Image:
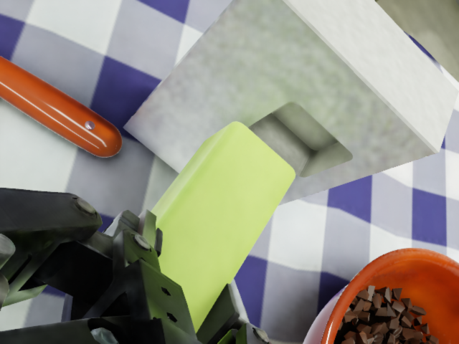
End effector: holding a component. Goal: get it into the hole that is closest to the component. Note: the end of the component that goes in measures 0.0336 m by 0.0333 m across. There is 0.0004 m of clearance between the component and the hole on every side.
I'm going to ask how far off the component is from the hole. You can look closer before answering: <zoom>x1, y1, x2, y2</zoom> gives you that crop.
<zoom>90, 60, 370, 340</zoom>
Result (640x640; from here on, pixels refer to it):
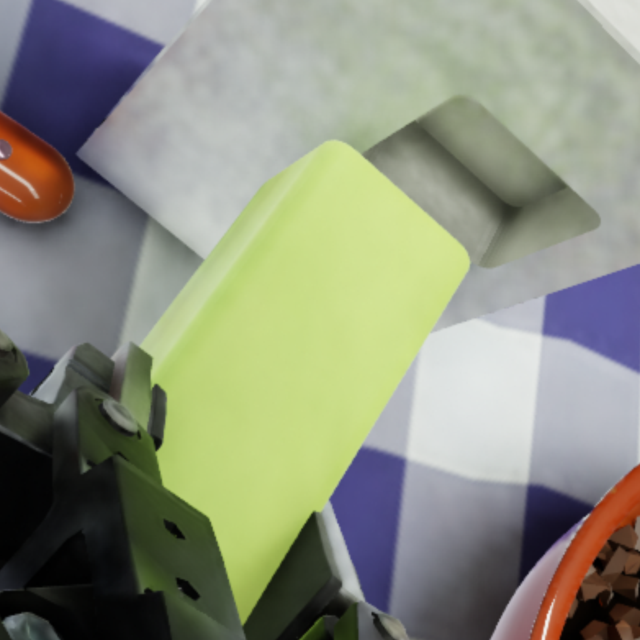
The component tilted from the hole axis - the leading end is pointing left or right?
Right
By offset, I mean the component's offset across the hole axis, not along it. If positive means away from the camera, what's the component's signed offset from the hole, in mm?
+9.9 mm
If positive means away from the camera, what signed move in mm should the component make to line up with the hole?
-9.9 mm
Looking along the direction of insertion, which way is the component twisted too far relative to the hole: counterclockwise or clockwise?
counterclockwise
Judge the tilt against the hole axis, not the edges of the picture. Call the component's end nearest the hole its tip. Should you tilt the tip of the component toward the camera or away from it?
away
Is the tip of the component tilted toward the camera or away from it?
toward
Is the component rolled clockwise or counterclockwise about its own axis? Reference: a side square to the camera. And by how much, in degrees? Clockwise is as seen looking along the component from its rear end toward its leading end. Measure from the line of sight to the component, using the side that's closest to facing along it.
Clockwise, 14 degrees
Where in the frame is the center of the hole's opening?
(474, 189)
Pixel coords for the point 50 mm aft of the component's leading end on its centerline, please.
(212, 441)
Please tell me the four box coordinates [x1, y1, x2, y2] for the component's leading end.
[266, 128, 480, 286]
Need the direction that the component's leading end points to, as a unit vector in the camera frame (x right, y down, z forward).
[0.52, -0.75, 0.41]
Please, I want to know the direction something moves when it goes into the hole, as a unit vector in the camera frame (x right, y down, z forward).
[0.46, -0.74, 0.49]
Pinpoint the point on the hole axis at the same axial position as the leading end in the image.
(453, 228)
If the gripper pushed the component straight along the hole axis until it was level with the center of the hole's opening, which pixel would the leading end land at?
(389, 178)
